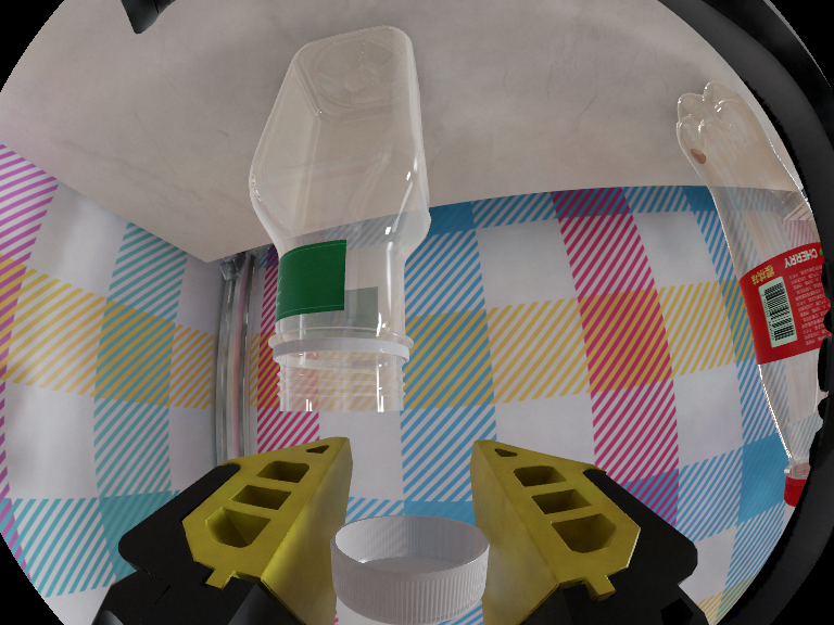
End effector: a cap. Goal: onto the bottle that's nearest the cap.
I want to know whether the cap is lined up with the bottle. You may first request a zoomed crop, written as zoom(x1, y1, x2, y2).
zoom(140, 155, 610, 625)
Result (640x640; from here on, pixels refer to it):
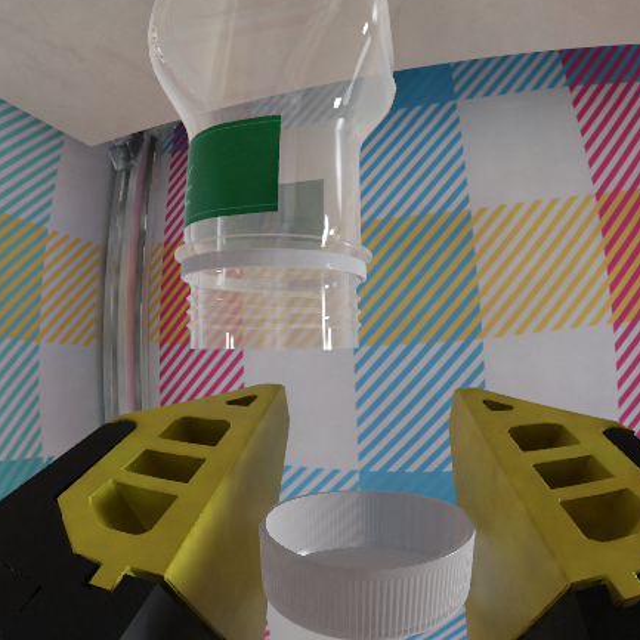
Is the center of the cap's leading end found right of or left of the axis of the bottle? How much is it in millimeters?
16.4 mm right
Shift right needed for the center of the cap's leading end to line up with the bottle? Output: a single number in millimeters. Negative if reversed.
-16.4
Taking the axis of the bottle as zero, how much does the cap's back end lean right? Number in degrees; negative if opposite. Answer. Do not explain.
-3.9
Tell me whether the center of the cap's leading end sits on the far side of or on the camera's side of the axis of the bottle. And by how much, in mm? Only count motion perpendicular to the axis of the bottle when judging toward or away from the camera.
Can't tell exactly from this view: somewhere between 17.0 mm to the camera's side and 1.0 mm to the camera's side. I'd look again from closer, or from another side.
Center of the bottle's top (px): [274, 349]
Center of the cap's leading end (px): [367, 521]
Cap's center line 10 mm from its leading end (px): [366, 565]
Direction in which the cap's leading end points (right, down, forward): [0.02, -0.96, 0.29]
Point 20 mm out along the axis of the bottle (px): [278, 441]
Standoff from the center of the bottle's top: 34.4 mm
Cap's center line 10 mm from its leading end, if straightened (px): [369, 564]
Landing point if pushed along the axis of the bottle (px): [357, 348]
